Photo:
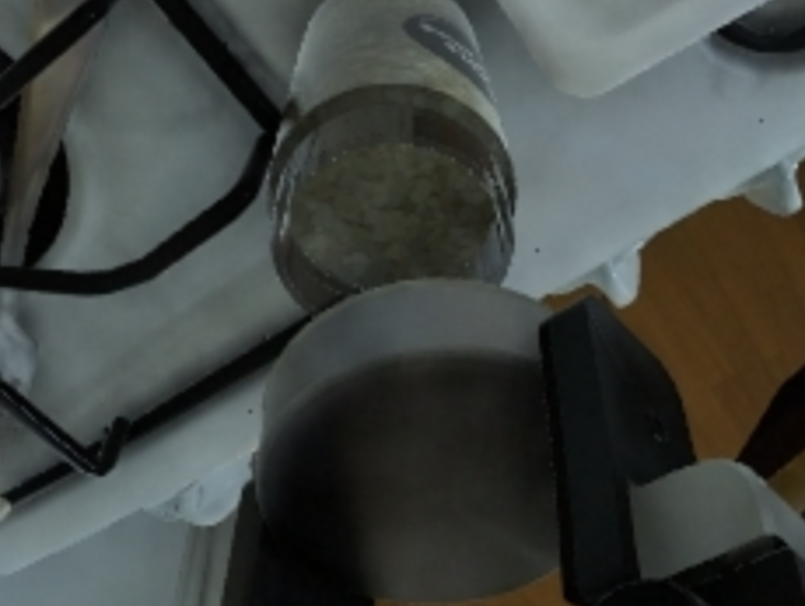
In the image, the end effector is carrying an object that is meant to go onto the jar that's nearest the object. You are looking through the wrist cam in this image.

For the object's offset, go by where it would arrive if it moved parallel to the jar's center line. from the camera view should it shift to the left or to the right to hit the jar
to the left
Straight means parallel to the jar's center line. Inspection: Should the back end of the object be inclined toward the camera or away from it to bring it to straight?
The back end should be inclined 2° away from the camera.
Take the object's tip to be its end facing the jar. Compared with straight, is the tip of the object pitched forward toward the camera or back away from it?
The tip is pitched back away from the camera.
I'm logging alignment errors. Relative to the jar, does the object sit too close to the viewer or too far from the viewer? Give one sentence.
It sits too far from the viewer.
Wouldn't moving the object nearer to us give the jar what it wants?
Yes
